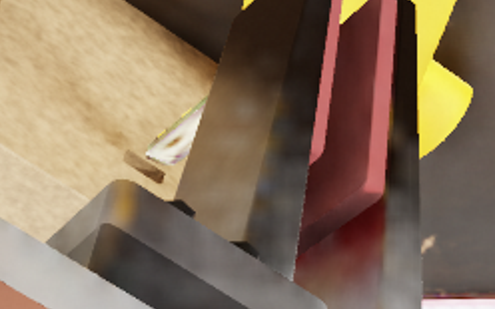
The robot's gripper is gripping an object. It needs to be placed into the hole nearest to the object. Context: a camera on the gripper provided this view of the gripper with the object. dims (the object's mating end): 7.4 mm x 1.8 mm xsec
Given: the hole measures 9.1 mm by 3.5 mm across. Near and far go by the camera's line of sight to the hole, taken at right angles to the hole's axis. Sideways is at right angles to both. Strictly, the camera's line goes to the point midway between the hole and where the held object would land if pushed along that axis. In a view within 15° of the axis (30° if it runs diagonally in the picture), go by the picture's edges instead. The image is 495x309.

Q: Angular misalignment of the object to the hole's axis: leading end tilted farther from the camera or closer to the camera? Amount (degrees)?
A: 4° farther
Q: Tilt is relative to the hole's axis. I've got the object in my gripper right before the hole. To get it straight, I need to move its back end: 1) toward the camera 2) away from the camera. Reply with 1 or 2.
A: 2
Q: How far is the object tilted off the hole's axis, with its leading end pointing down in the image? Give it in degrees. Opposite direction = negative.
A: -2
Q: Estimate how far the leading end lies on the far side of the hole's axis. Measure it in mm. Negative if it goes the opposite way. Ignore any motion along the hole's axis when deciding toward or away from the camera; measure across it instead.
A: 0.2
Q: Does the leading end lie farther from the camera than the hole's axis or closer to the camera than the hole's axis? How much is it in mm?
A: 0.2 mm farther
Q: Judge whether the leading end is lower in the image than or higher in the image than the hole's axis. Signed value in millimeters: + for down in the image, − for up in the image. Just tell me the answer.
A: 0.6
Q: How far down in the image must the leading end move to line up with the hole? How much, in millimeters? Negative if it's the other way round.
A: -0.6
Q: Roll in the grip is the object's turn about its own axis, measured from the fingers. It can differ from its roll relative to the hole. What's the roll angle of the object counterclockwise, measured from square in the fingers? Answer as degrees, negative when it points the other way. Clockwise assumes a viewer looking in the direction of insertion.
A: 13
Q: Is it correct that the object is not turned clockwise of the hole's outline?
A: Yes
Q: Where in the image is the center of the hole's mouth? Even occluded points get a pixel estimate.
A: (144, 167)
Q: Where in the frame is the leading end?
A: (156, 160)
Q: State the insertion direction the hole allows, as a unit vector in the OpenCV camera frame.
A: [-0.55, 0.52, 0.65]
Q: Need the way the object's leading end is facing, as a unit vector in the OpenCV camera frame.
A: [-0.53, 0.46, 0.71]
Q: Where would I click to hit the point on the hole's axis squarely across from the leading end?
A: (153, 158)
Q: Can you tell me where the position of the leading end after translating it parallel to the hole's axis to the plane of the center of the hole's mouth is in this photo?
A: (146, 169)
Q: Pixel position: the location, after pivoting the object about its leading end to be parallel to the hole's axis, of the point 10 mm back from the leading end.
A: (186, 133)
